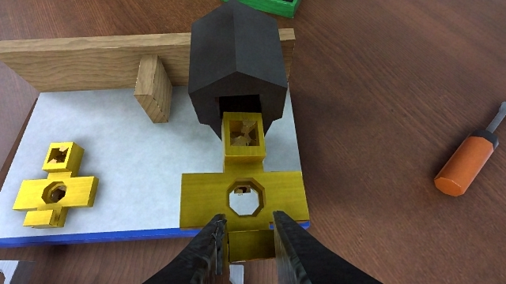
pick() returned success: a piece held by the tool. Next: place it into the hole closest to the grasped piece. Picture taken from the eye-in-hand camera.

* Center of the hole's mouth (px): (239, 107)
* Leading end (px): (240, 120)
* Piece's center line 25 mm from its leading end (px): (244, 174)
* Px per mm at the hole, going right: 2.3
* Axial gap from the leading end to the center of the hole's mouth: 3 mm
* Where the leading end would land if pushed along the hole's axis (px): (240, 113)
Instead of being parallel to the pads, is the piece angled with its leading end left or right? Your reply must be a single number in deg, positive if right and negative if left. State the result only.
-1
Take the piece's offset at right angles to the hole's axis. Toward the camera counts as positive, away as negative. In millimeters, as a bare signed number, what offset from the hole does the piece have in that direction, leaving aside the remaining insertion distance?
-5
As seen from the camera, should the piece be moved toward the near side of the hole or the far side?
near
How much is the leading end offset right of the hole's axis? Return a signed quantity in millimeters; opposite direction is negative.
0
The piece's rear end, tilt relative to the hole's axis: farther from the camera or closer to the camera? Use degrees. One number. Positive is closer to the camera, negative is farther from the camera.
0
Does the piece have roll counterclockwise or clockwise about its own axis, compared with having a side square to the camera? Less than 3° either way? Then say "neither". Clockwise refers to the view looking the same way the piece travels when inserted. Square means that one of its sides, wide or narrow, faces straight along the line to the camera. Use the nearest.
Clockwise
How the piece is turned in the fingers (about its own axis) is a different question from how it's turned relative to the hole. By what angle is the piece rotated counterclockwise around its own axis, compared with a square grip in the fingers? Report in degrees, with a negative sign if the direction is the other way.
-11
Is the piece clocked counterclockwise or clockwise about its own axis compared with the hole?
Clockwise
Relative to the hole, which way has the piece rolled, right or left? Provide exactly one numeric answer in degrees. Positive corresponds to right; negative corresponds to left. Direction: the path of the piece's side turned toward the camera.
+10
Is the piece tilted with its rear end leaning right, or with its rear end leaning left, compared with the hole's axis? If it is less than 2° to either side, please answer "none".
none
